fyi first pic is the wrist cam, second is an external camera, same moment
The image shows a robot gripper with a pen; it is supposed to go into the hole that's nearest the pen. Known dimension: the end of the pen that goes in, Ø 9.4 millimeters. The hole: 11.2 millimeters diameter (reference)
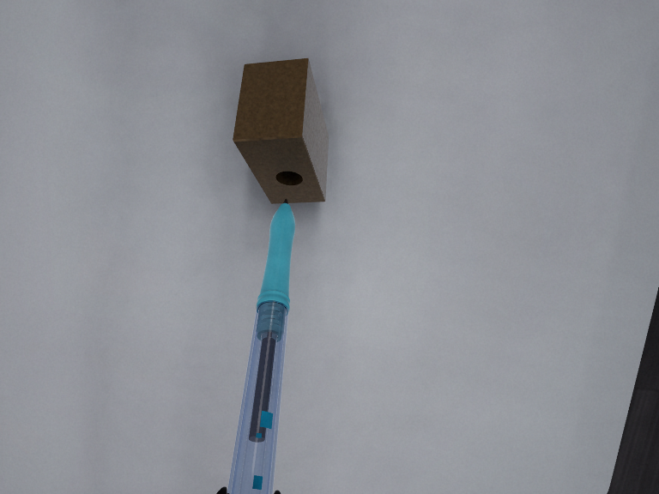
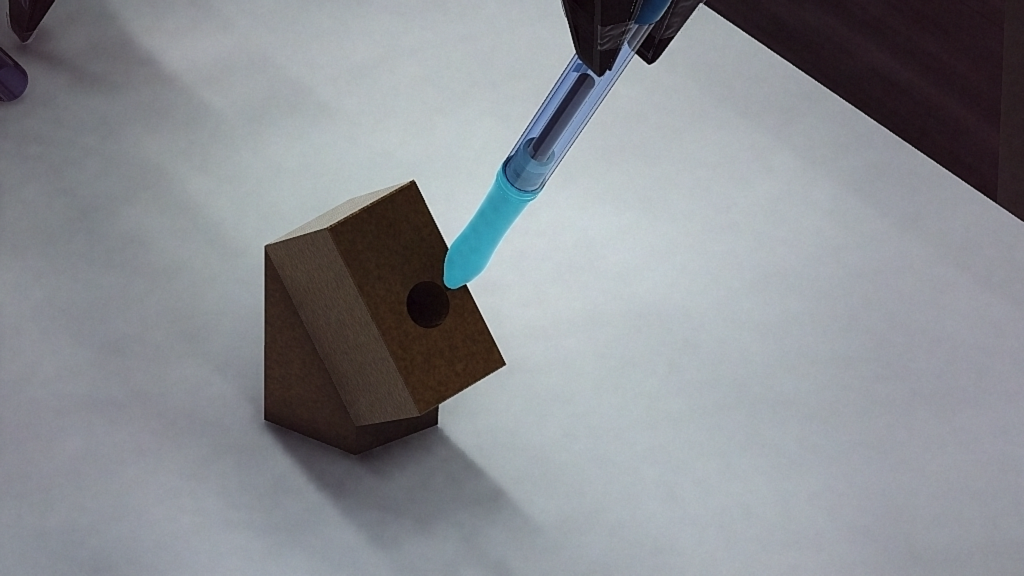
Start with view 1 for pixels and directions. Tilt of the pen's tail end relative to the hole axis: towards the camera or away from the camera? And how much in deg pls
towards, 23°
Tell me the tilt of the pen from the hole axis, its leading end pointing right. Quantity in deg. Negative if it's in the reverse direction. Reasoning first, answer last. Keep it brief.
Leading end at (286, 198)
50 mm back along its center line: (274, 297)
If it were straight, that would be at (275, 321)
The difference has a component of 3.0 px left
At about 2.96 px/mm, that's 3.0 / 2.96 = 1.0 mm
Its tail end leans asin(1.0 / 50) = 1° that way, so its leading end points right
=> 1
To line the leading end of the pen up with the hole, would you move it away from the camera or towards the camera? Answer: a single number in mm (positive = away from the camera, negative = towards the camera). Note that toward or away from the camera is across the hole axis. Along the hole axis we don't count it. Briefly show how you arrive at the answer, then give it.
View 1: leading end at (286, 198), hole at (289, 178)
View 2: leading end at (445, 291), hole at (428, 304)
Let g be the gap along the axis, d the offset away from view 1's camera, and s the offset to the right in view 1
s ≈ -0.5 mm
In view 1 it looks 8.2 mm out along the axis: 0.86 g + 0.51 d = 8.2
In view 2 it looks -2.1 mm across the axis (down is positive): 1.0 d + 0.03 s = -2.1
Solving: g = 10.8 mm, d = -2.1 mm
=> 2.1
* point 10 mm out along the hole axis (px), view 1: (287, 199)
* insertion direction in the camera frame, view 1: [0.04, -0.93, 0.37]
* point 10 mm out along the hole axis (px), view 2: (446, 300)
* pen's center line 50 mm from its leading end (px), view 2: (516, 184)
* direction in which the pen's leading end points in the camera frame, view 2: [-0.33, 0.47, 0.82]
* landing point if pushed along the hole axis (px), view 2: (424, 296)
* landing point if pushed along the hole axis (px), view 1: (288, 175)
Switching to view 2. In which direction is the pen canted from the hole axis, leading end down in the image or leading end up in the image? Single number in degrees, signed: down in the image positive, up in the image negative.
23
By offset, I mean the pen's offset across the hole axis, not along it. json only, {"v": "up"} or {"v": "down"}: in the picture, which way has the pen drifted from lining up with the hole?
{"v": "up"}
